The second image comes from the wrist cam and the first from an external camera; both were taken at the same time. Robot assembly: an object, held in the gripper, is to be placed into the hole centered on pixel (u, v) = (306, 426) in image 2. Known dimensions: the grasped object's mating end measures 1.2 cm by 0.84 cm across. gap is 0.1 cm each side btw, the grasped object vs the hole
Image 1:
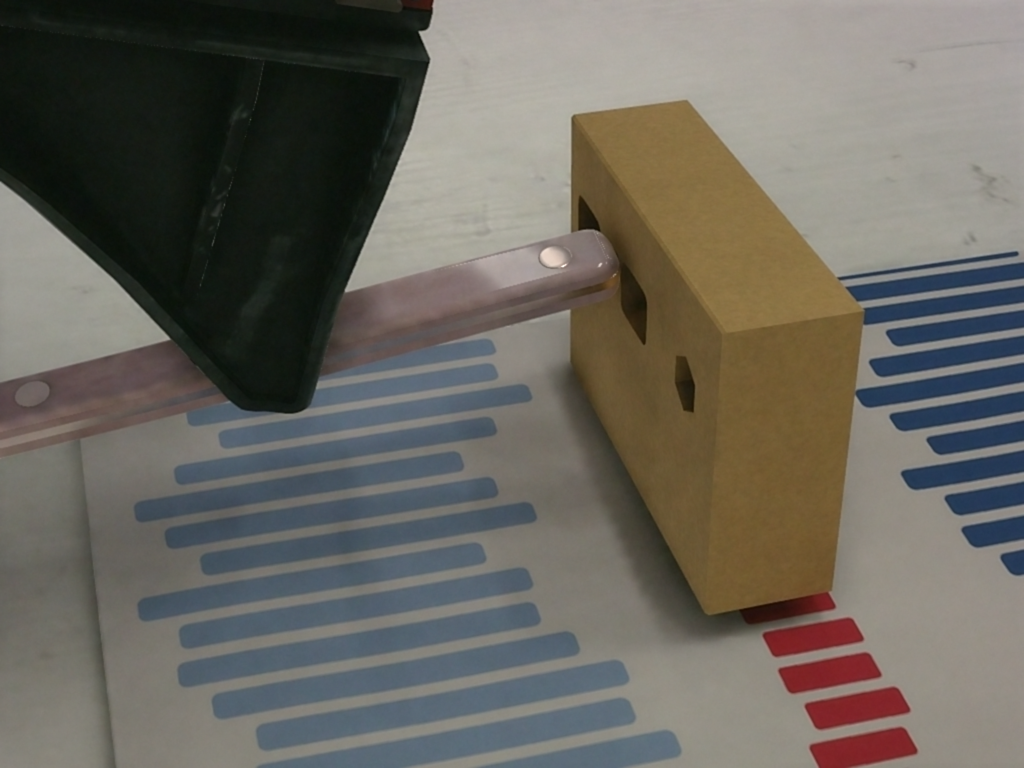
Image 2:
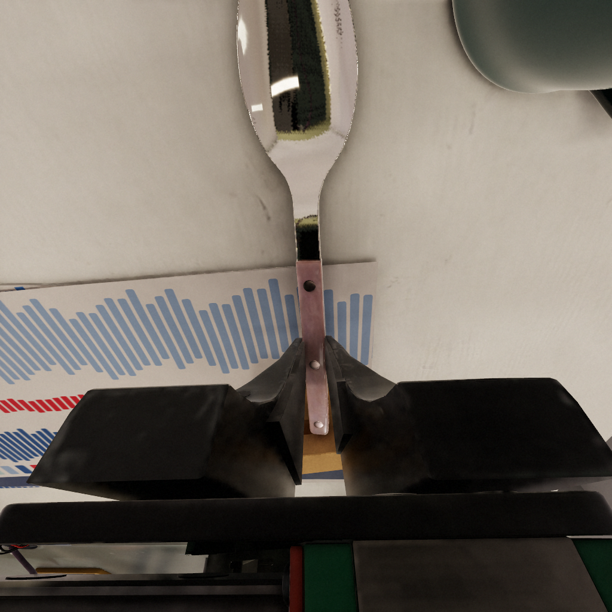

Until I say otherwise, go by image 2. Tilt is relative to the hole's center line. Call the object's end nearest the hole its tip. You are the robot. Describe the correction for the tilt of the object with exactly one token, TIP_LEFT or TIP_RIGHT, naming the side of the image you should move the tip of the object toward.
TIP_RIGHT
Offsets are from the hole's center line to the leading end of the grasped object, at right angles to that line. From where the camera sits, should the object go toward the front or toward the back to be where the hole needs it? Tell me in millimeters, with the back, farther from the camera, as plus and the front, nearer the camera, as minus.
+5 mm
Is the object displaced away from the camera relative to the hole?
No
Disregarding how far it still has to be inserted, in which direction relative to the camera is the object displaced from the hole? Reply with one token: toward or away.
toward
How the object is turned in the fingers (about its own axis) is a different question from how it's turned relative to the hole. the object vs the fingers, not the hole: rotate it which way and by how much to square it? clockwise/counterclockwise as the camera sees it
counterclockwise, 7.2°
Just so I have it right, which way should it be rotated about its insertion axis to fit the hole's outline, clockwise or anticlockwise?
Anticlockwise
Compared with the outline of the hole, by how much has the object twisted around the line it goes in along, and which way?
Clockwise, 11.2°.
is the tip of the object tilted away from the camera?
no
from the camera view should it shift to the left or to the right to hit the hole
to the left
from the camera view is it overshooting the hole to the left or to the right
to the right
